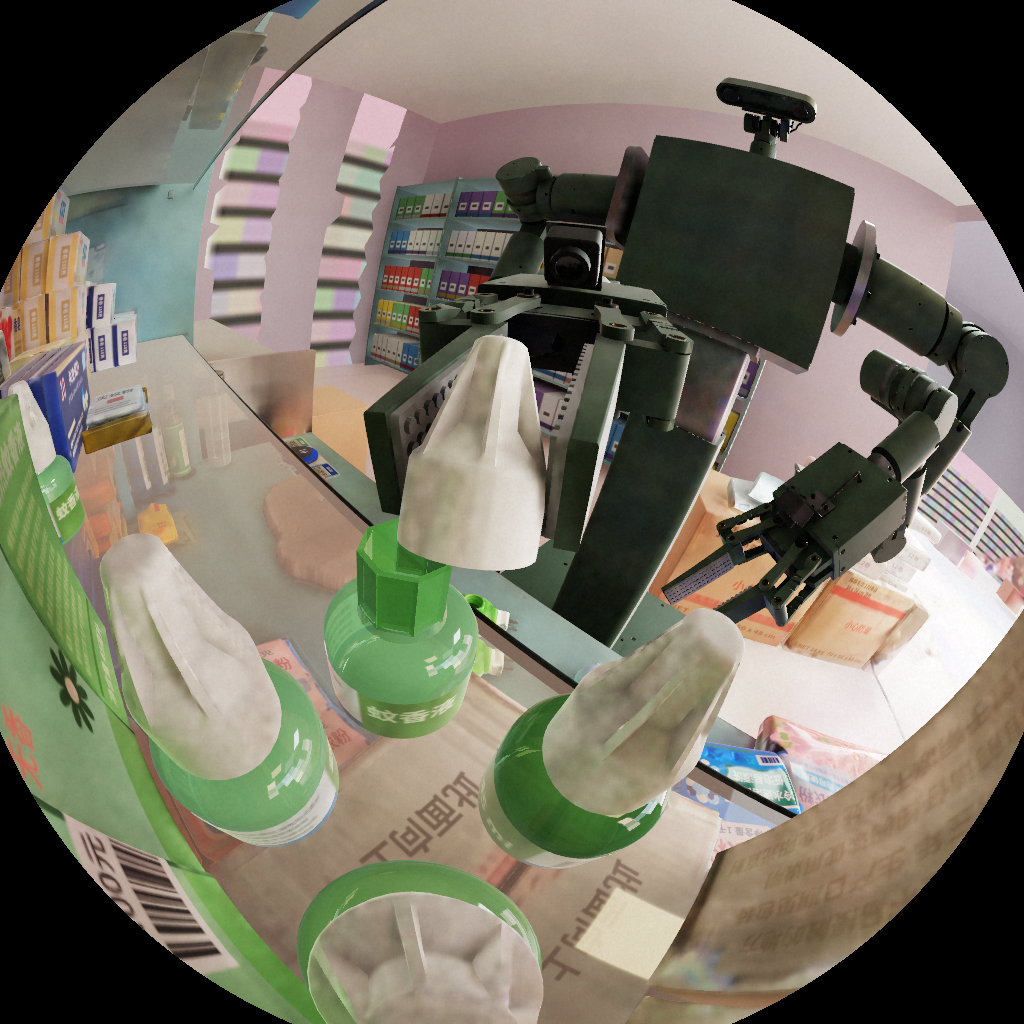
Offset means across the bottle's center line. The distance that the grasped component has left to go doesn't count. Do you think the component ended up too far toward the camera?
Yes
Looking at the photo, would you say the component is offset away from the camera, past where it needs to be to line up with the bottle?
No
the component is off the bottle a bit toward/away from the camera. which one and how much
toward, 5 mm
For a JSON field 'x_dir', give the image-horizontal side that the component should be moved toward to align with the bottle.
left
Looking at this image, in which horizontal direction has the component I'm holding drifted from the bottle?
To the right.
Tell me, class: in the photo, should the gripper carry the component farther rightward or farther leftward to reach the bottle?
It should carry it farther leftward.
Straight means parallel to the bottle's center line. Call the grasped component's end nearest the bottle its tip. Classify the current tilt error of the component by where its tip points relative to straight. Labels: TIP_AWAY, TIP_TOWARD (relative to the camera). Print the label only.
TIP_TOWARD
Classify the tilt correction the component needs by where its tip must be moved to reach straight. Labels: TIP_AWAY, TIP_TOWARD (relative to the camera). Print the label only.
TIP_AWAY
